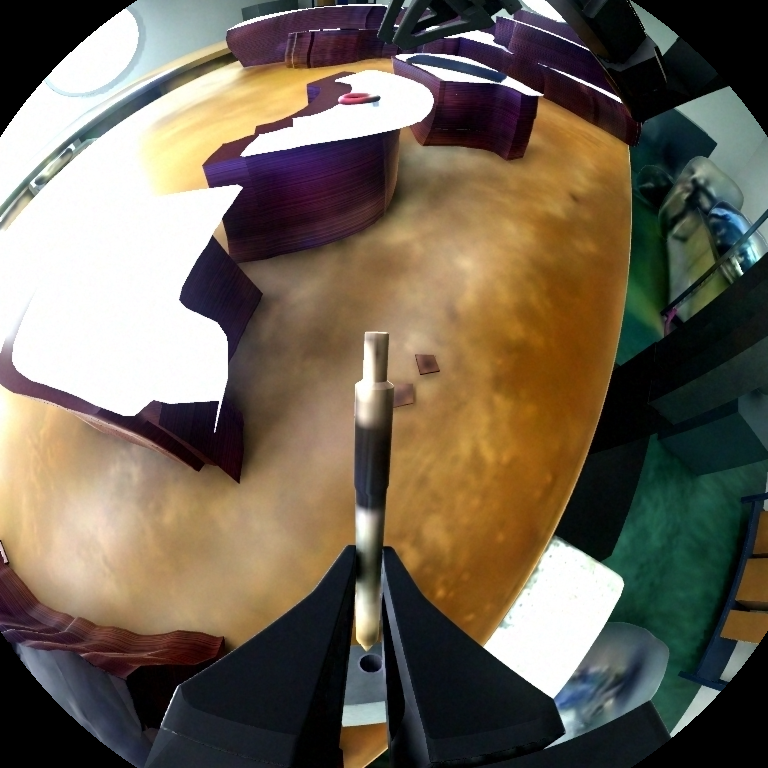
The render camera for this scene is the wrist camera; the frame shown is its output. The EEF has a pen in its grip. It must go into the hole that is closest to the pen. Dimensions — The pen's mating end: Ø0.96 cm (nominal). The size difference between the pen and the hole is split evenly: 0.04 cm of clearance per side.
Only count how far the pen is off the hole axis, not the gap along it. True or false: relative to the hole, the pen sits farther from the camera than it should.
True
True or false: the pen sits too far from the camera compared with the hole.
True
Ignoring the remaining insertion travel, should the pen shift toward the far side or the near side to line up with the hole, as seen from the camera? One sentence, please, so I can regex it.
It should shift toward the near side.
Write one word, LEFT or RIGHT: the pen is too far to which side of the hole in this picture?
LEFT
